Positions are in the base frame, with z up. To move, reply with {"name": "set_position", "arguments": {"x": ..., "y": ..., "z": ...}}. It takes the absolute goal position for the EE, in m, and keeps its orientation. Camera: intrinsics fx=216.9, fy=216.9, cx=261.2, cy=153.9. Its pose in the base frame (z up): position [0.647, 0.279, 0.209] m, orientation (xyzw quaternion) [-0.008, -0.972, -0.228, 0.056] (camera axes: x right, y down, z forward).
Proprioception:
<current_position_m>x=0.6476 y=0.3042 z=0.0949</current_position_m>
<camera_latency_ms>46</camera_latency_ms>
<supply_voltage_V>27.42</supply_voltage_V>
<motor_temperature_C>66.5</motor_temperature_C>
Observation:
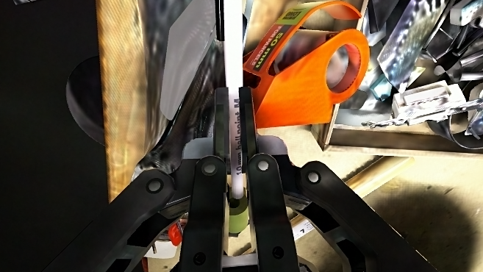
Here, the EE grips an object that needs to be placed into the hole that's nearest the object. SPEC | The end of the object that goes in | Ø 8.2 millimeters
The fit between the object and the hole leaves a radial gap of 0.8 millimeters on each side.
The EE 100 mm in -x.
{"name": "set_position", "arguments": {"x": 0.5476, "y": 0.3042, "z": 0.0949}}
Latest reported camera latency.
46 ms
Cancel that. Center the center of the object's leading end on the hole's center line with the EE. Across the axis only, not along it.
{"name": "set_position", "arguments": {"x": 0.6512, "y": 0.3032, "z": 0.0916}}
